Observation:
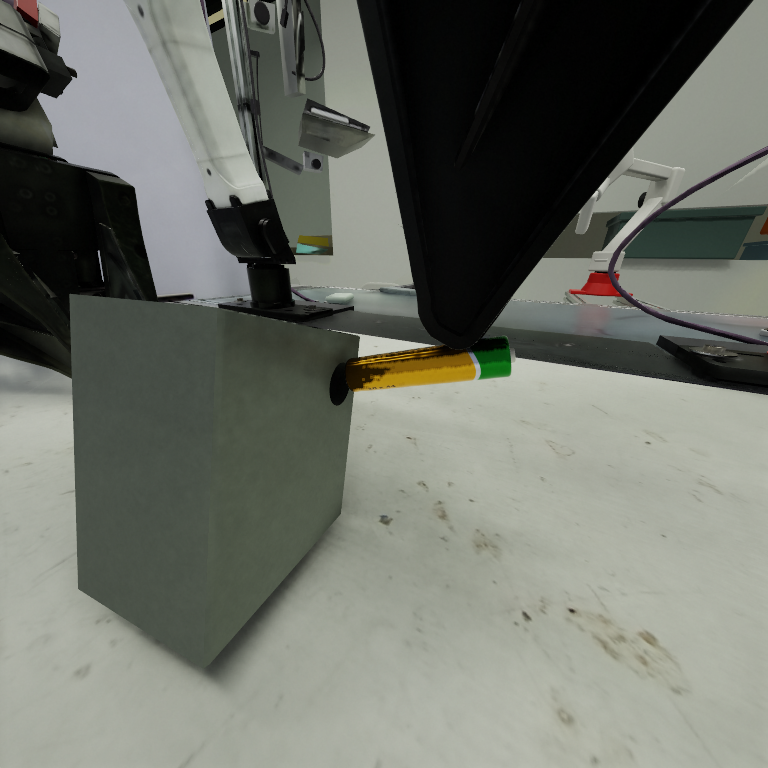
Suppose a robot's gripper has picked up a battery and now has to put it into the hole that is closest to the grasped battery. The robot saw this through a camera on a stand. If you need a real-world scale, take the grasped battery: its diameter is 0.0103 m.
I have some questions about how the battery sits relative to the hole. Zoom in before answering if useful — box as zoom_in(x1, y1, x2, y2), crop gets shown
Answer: zoom_in(270, 300, 490, 520)
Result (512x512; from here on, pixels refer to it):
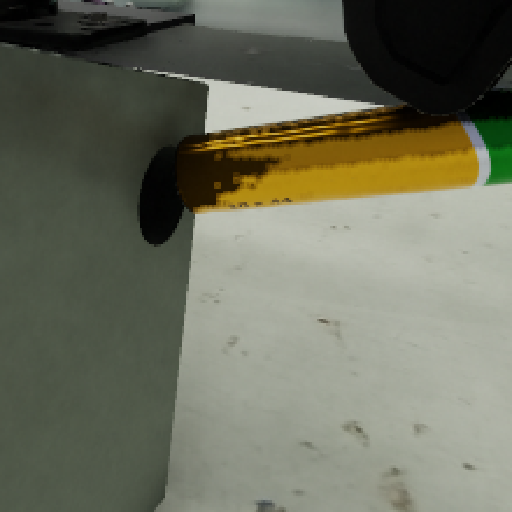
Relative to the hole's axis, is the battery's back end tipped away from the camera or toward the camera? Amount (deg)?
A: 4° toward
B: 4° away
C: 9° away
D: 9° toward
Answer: A
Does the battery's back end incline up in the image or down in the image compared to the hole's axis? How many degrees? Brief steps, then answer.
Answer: Leading end at x=191, y=175
30 mm back along its center line: x=430, y=145
If it were straight, that would be at x=430, y=214
The difference has a component of 66.4 px up in the image
At about 8.91 px/mm, that's 66.4 / 8.91 = 7.5 mm
Its back end leans asin(7.5 / 30) = 14° that way, so its leading end points down in the image
Final answer: up, 14°
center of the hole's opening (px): x=164, y=195
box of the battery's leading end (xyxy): [170, 135, 209, 214]
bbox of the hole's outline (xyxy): [138, 145, 187, 245]
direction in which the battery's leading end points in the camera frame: [-0.93, 0.10, 0.36]
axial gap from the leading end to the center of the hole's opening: 2.7 mm
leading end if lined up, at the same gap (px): x=184, y=199
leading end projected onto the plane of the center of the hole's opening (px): x=171, y=172
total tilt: 15°
